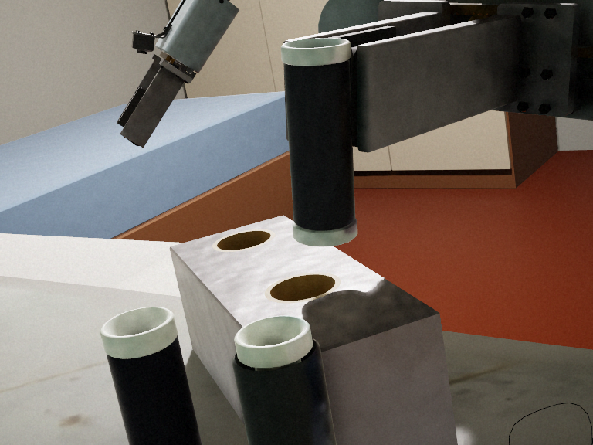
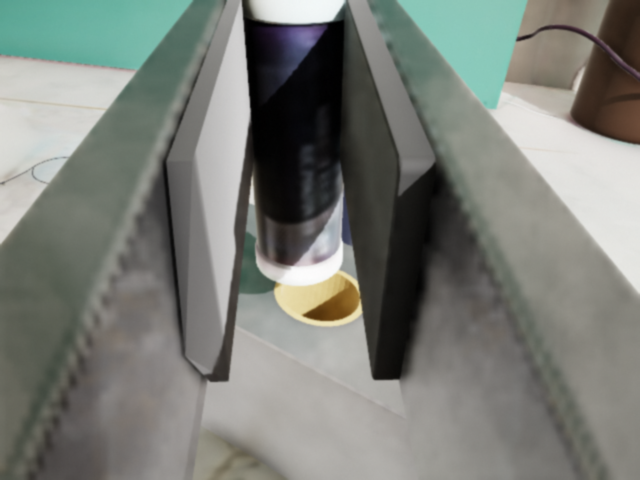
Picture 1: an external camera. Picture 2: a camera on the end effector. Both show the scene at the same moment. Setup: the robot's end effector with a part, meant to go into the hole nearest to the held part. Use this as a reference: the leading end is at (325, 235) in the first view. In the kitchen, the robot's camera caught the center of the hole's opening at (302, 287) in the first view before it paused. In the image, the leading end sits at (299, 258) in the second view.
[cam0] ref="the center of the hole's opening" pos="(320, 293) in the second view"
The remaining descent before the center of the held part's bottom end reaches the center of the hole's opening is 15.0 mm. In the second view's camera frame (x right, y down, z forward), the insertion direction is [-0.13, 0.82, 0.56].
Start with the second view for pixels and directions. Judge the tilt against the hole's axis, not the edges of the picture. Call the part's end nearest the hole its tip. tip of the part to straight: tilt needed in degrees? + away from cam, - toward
-3°

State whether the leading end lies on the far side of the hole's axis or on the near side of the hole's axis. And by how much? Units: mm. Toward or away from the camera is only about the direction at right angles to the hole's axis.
near side, 7.1 mm

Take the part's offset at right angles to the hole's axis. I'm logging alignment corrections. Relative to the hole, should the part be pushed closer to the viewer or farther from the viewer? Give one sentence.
It should be pushed farther from the viewer.

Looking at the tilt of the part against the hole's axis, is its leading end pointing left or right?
right

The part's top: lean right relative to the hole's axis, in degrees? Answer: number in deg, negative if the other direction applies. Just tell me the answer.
-7
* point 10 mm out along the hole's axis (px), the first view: (296, 256)
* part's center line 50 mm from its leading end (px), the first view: (316, 68)
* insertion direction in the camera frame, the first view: [0.17, 0.94, 0.29]
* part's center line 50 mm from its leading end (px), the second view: (296, 26)
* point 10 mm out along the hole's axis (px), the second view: (326, 262)
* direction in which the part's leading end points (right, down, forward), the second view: [-0.01, 0.80, 0.59]
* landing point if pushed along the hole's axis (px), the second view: (292, 308)
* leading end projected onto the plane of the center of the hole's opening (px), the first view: (333, 281)

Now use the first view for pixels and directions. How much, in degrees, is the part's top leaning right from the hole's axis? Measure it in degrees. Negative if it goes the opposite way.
6

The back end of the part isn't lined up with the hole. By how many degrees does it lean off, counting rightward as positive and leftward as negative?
+6°

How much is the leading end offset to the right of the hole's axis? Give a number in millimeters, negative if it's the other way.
9.5
